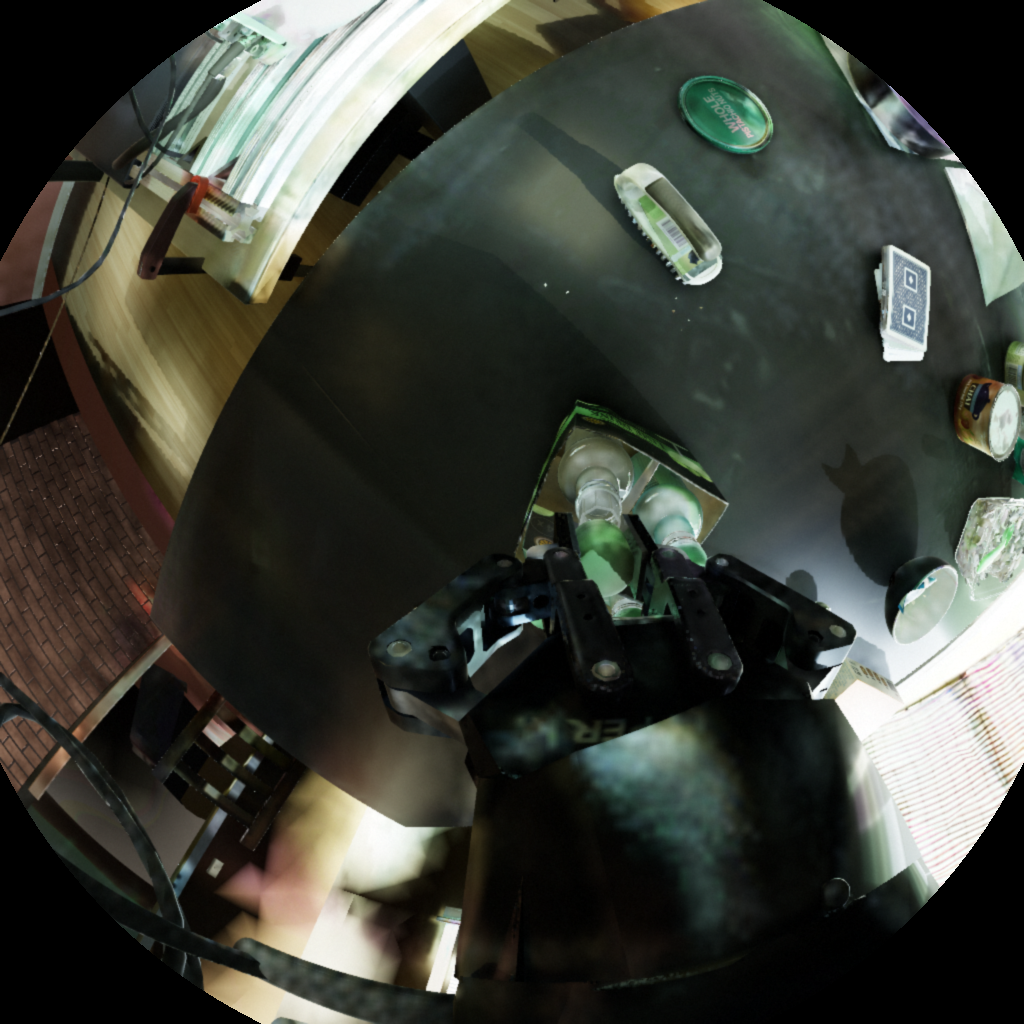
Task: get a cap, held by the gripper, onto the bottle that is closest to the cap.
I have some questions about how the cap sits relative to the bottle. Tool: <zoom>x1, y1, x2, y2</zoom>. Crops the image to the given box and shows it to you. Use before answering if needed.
<zoom>540, 490, 650, 600</zoom>
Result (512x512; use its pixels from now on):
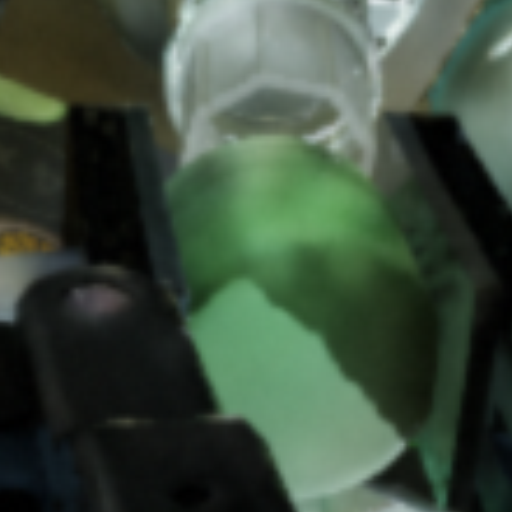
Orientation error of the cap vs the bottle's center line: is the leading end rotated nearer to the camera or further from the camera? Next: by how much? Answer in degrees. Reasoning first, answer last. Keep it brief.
Leading end at [263, 257]
20 mm back along its center line: [297, 364]
If it were straight, that would be at [267, 378]
The difference has a component of 10.7 px nearer to the camera
At about 9.87 px/mm, that's 10.7 / 9.87 = 1.1 mm
Its tail end leans asin(1.1 / 20) = 3° that way, so its leading end points further from the camera
=> Further, 3°
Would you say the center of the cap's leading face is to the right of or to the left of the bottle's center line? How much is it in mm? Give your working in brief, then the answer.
Leading end at [263, 257], bottle at [277, 163]
Gap along the axis ≈ 18.1 mm
Pushed straight on, it lands at [259, 167]
Its miss has a component of 18.4 px to the left
Scale that way ≈ 9.74 px/mm
Offset = 18.4 / 9.74 = 1.9 mm
=> Left, 1.9 mm
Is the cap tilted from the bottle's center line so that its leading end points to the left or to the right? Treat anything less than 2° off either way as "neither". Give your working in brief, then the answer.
Leading end at [263, 257]
20 mm back along its center line: [297, 364]
If it were straight, that would be at [267, 378]
The difference has a component of 30.0 px to the right
At about 11.86 px/mm, that's 30.0 / 11.86 = 2.5 mm
Its tail end leans asin(2.5 / 20) = 7° that way, so its leading end points to the left
=> Left
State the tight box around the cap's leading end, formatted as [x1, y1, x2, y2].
[131, 134, 392, 373]
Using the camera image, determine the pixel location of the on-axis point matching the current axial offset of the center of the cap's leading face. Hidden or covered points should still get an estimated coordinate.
[283, 253]
